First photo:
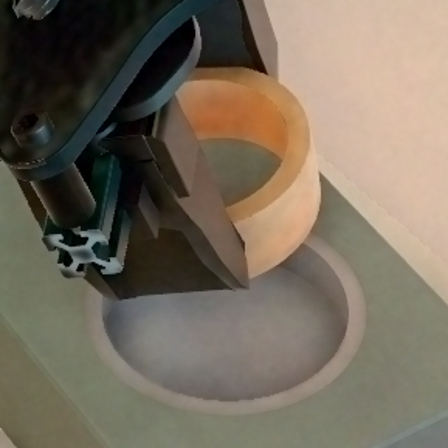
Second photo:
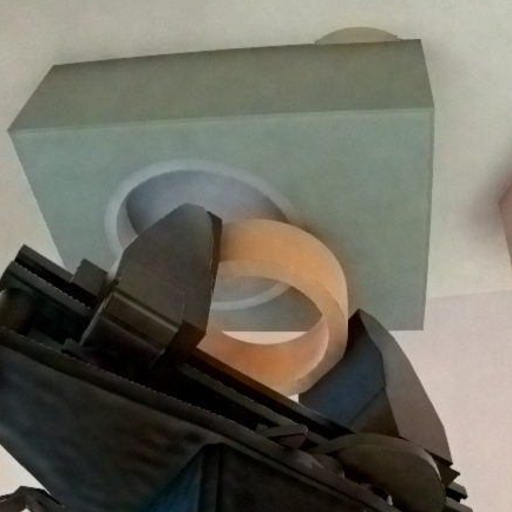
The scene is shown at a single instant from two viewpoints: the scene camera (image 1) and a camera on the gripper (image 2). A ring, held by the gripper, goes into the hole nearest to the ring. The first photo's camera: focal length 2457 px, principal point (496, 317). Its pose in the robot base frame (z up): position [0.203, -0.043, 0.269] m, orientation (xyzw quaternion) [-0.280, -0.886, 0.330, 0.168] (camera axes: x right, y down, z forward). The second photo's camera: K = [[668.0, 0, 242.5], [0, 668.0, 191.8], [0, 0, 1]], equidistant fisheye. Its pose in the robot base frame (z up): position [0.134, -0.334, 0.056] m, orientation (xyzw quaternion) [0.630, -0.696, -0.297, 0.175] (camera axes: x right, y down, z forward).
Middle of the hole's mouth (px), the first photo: (225, 307)
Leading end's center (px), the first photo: (210, 202)
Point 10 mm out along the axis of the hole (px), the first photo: (227, 269)
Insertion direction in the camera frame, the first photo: [-0.11, 0.68, 0.73]
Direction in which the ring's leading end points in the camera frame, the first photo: [0.06, 0.62, 0.78]
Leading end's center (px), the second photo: (260, 292)
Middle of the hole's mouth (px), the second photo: (204, 241)
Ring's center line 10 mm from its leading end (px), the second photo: (256, 319)
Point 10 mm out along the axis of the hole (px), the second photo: (196, 271)
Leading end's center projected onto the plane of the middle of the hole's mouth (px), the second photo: (265, 258)
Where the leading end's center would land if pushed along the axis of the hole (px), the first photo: (208, 247)
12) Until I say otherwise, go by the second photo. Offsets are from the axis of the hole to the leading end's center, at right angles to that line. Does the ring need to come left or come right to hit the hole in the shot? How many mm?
Left, 16 mm
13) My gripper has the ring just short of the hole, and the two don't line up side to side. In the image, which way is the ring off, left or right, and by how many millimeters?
Right, 16 mm
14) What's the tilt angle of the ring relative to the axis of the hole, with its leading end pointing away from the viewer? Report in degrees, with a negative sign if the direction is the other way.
11
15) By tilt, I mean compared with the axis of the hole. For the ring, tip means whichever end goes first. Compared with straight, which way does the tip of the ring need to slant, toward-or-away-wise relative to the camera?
Toward the camera
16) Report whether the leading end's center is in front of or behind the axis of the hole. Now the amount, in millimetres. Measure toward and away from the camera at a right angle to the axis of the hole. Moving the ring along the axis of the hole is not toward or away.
Behind, 1 mm
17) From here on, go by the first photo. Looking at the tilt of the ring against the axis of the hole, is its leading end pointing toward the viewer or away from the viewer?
Away
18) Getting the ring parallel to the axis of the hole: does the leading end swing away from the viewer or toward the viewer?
Toward
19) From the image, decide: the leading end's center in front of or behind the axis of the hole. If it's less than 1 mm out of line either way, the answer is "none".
Behind
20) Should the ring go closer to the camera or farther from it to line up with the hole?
Closer
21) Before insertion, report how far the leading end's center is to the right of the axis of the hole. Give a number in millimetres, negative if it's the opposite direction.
-4
